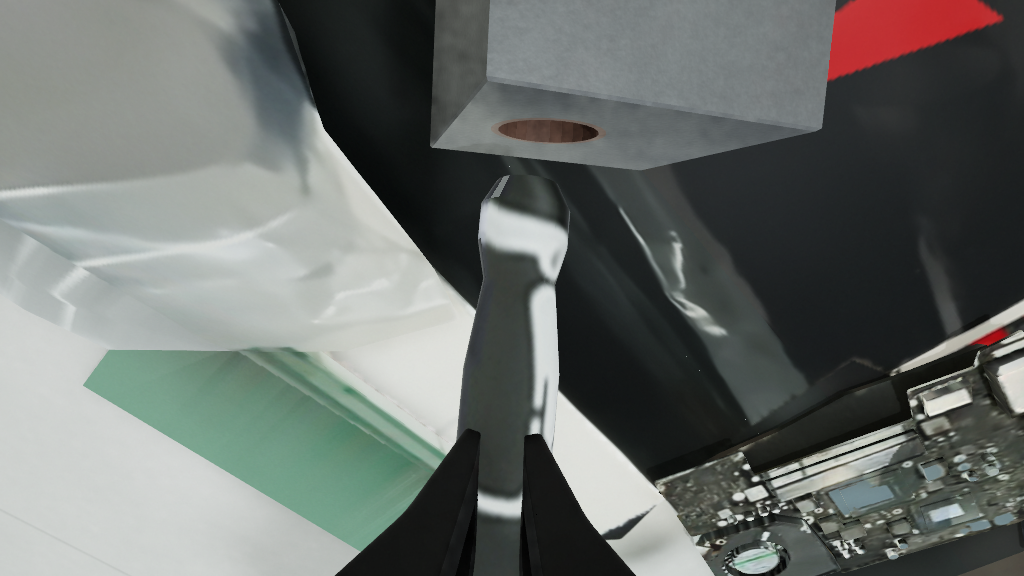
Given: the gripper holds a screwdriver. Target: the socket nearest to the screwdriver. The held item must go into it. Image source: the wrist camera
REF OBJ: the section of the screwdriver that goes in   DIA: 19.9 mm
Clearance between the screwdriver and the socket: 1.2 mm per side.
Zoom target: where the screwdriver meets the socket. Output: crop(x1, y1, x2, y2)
crop(210, 66, 720, 576)
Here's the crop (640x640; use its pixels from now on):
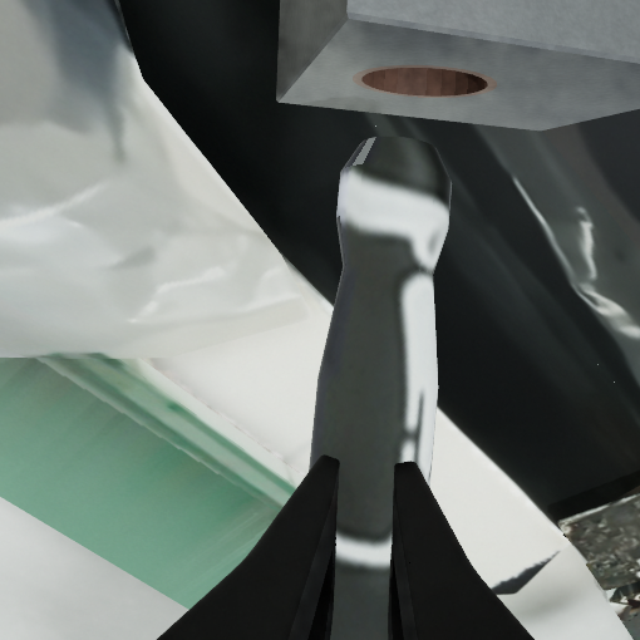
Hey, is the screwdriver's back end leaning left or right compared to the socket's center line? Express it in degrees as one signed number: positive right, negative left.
-1
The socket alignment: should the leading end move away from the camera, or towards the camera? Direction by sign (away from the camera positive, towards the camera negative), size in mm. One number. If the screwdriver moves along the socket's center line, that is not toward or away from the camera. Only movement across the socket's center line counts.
-0.1
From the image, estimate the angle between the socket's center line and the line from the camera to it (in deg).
78 degrees
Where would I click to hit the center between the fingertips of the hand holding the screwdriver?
[366, 482]
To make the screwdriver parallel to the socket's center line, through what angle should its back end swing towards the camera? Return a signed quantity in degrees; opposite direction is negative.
-10
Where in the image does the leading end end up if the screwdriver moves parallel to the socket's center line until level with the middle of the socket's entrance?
[402, 82]
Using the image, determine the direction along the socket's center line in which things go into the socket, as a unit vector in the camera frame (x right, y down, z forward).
[0.06, -0.99, -0.09]
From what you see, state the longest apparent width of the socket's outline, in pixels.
126 px
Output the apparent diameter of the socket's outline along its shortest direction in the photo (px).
28 px
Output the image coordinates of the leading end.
[398, 148]
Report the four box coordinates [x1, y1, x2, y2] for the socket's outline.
[361, 67, 487, 96]
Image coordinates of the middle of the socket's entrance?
[424, 83]
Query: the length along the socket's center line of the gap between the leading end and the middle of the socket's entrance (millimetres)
11.7 mm
